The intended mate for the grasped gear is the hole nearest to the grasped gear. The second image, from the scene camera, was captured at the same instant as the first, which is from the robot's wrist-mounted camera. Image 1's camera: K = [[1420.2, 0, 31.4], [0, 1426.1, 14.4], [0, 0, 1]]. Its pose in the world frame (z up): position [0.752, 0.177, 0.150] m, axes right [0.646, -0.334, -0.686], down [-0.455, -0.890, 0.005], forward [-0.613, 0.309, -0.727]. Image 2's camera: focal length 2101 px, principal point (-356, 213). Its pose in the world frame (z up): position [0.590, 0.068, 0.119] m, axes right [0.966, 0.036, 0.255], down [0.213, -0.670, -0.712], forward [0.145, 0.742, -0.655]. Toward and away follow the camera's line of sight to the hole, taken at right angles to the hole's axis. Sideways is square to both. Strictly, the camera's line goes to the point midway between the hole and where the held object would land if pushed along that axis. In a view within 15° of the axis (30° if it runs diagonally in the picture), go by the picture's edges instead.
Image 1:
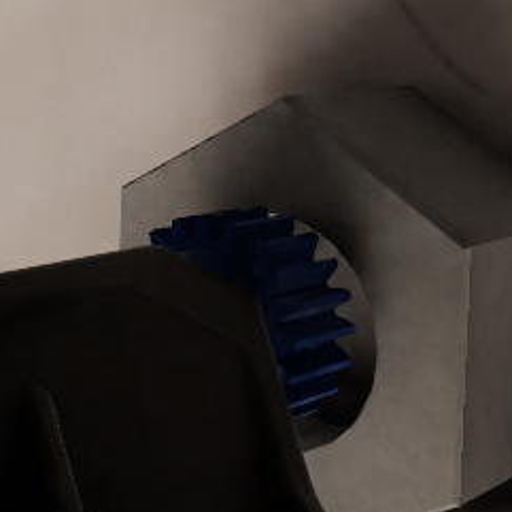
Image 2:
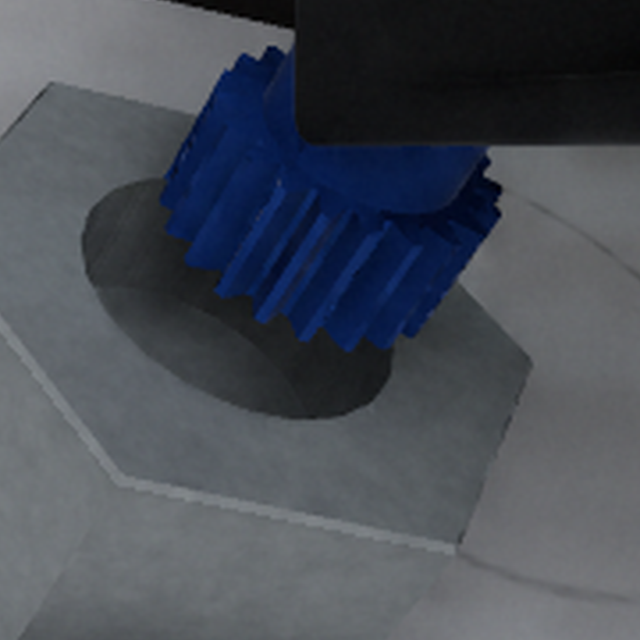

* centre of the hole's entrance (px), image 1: (271, 332)
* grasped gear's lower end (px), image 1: (263, 312)
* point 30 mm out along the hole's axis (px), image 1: (90, 385)
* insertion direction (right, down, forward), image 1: [0.69, 0.00, 0.73]
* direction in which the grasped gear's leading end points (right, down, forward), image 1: [0.69, 0.01, 0.72]
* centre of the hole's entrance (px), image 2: (237, 292)
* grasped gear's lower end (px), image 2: (295, 245)
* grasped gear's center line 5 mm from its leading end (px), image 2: (325, 197)
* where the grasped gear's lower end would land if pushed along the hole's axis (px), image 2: (269, 284)
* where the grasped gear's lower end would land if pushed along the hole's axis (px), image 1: (286, 306)

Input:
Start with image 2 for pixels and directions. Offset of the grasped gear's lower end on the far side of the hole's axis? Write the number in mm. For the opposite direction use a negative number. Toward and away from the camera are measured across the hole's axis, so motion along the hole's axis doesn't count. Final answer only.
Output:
3.1

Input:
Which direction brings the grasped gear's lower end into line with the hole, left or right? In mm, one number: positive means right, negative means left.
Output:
-1.7
